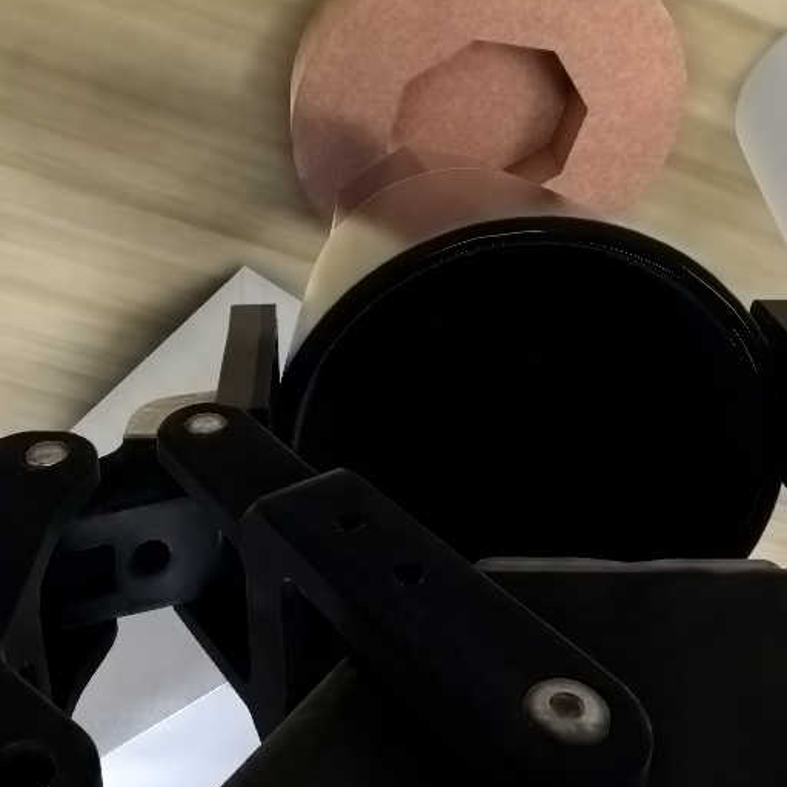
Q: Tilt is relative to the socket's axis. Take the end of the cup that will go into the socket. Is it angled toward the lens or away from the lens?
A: Away from the lens
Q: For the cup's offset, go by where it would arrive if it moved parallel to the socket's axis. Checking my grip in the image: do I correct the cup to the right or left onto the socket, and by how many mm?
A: Right, 25 mm
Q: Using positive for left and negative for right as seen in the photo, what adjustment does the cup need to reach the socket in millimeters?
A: -25 mm
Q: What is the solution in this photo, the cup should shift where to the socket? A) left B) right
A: B
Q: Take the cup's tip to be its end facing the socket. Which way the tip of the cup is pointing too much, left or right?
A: It points too much to the left.
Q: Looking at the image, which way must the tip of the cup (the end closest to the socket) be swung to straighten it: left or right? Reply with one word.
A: right
